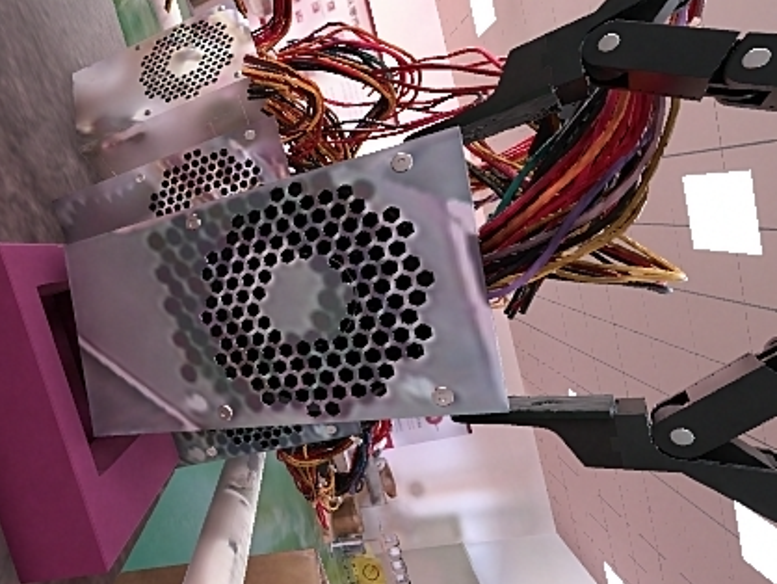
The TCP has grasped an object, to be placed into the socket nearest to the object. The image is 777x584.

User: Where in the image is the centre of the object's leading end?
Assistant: (120,335)
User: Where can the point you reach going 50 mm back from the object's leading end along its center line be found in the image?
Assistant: (212,318)
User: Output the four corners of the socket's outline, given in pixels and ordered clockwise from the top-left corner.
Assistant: (35,284), (101,276), (149,425), (99,478)
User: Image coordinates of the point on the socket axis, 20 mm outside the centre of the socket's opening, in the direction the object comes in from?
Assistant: (138,355)
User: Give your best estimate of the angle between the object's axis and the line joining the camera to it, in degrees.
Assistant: 55 deg
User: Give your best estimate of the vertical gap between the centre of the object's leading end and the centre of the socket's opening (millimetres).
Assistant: 10.8 mm
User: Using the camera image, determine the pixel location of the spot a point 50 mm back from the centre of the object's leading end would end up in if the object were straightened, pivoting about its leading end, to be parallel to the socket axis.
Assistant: (216,306)
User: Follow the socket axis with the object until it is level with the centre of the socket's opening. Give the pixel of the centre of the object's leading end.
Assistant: (101,341)
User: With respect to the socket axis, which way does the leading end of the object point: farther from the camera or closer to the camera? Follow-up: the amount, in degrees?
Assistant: Farther, 11 deg
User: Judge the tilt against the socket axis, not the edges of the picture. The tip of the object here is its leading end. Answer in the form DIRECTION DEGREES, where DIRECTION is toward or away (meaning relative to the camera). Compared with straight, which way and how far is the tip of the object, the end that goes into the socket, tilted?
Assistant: away 11
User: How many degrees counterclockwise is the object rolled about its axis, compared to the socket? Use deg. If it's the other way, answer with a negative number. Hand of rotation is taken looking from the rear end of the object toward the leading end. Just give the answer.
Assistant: -7
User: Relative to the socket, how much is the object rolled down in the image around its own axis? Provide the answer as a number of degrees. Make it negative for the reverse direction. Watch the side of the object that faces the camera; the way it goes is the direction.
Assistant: -7
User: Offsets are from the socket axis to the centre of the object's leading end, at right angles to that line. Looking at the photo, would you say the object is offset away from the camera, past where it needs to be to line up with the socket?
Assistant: Yes
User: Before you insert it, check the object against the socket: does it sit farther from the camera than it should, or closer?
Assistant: Farther
